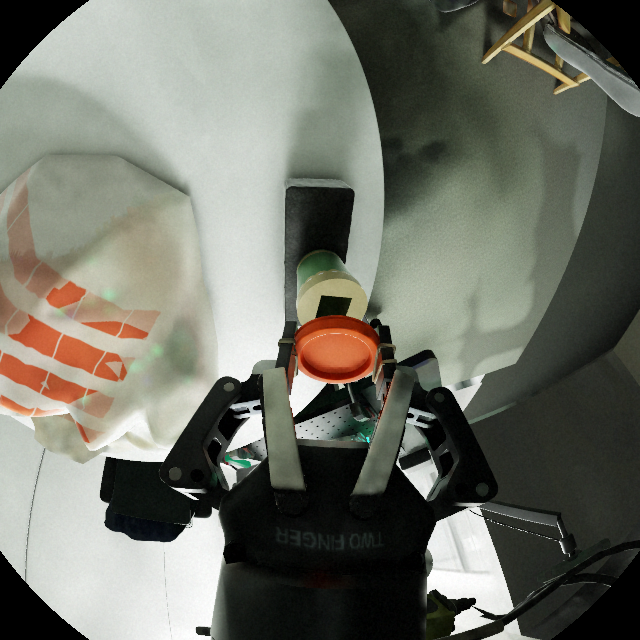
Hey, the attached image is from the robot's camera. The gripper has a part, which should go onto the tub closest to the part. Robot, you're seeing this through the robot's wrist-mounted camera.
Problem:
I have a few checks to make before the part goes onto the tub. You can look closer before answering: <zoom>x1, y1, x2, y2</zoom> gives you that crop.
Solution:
<zoom>230, 200, 420, 390</zoom>
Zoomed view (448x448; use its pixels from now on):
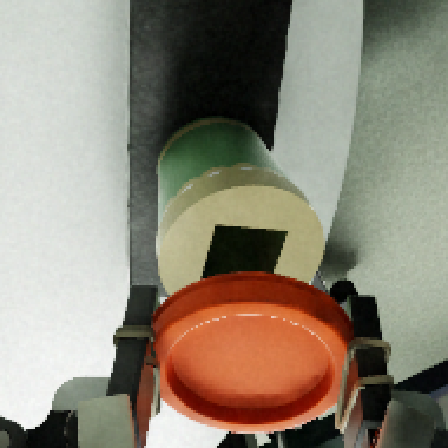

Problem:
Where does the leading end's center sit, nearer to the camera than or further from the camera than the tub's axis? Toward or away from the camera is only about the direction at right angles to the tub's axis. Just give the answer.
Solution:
Further

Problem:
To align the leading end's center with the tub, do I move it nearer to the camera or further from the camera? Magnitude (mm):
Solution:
3.6 mm nearer

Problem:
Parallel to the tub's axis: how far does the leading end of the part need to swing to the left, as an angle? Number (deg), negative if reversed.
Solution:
13

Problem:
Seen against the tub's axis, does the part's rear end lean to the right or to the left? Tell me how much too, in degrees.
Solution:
13 deg left
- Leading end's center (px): [250, 351]
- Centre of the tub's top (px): [243, 258]
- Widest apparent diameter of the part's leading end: 212 px
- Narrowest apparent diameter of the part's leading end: 144 px
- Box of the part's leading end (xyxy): [144, 270, 356, 414]
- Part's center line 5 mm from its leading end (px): [250, 367]
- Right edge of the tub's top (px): [324, 231]
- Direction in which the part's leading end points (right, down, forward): [0.06, -0.67, 0.74]
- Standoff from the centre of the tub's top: 29.6 mm
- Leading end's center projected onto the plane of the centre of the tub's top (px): [226, 274]
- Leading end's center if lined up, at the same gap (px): [270, 334]
